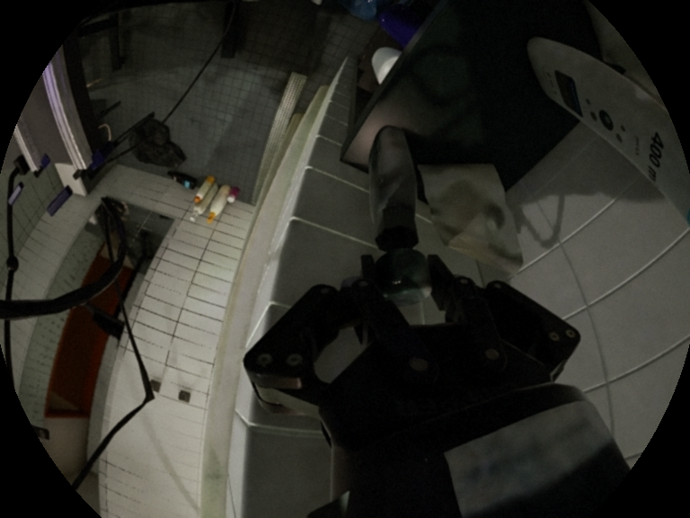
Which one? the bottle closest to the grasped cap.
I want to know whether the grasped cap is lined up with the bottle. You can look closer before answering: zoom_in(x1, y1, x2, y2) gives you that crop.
zoom_in(350, 180, 480, 310)
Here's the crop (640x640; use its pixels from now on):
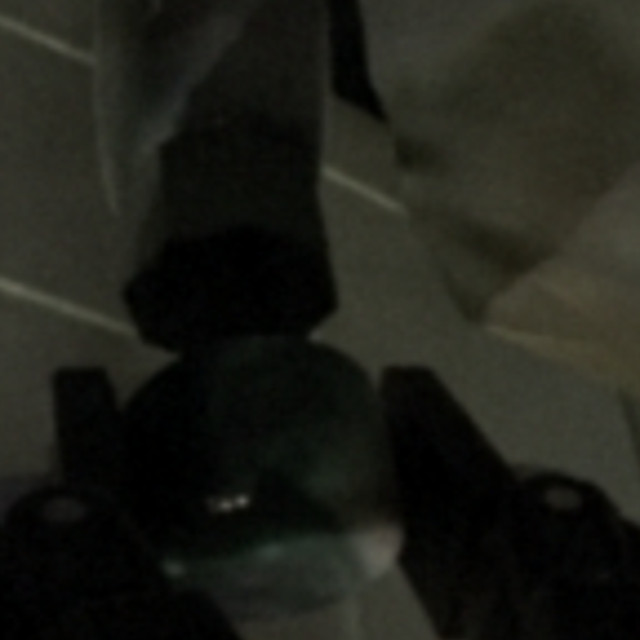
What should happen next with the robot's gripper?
Swing the grasped cap's rear end 3° left, pivoting on its leading end. Shift the grasped cap 4.1 mm closer to the camera. Then push it straight on.
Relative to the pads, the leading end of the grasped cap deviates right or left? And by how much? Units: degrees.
1° left
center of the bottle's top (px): [233, 300]
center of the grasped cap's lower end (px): [246, 413]
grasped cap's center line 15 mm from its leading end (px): [261, 508]
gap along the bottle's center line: 16.7 mm
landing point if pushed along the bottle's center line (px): [236, 318]
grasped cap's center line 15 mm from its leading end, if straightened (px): [255, 509]
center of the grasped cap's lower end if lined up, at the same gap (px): [243, 396]
